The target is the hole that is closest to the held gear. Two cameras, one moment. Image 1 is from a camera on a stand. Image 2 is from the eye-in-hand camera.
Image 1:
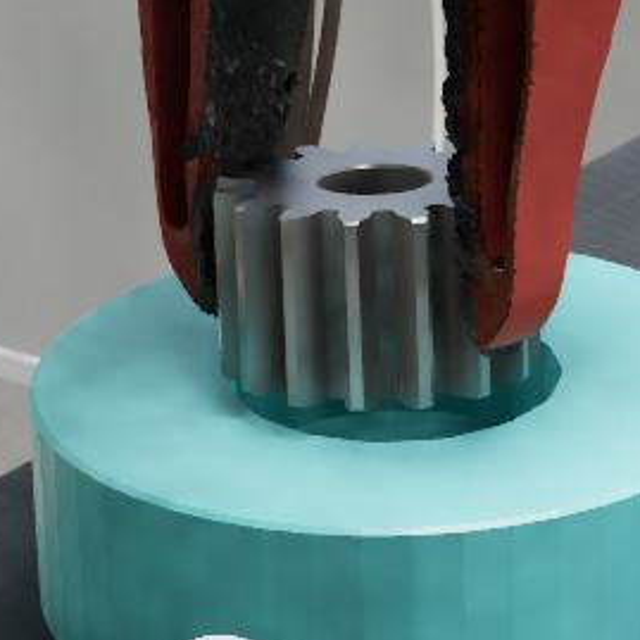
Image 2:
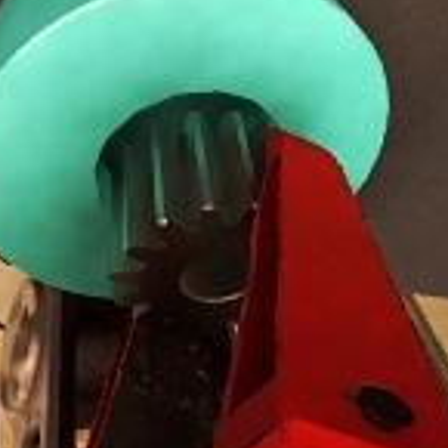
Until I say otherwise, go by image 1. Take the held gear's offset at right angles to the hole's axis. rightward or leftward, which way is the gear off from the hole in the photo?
leftward
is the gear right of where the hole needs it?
no
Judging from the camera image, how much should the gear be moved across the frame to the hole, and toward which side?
2.0 mm toward the right
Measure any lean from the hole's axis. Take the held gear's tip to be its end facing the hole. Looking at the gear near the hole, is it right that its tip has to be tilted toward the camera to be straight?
No
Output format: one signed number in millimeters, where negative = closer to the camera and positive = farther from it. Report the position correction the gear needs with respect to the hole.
2.3
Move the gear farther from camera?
Yes
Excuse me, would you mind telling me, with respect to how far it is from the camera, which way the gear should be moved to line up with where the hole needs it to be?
Farther from the camera
